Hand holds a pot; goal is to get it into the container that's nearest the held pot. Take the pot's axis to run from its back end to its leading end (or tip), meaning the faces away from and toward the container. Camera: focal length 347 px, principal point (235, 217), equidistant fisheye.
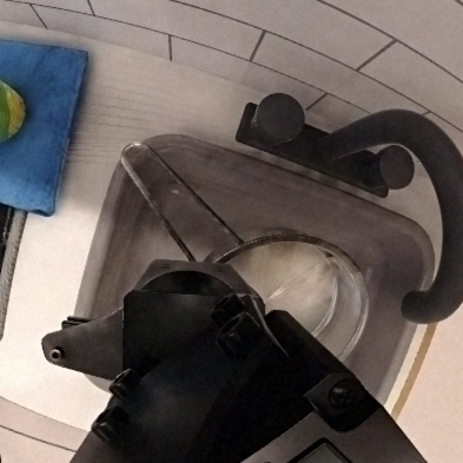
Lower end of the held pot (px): (266, 299)
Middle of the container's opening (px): (272, 311)
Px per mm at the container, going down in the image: 1.5
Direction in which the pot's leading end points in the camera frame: [-0.13, -0.30, 0.95]
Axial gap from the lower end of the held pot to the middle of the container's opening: 27.7 mm
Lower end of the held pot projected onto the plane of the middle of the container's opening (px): (256, 289)

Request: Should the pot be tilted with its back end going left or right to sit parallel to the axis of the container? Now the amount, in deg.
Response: 1° right

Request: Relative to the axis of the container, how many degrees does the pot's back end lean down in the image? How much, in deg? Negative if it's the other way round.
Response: +16

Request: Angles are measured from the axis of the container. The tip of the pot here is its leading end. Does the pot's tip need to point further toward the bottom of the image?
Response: Yes

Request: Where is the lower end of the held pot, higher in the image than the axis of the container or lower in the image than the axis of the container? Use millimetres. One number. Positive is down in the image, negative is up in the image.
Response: -15.4

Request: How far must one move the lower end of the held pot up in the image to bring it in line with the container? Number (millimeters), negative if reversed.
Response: -15.4
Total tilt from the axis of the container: 17°
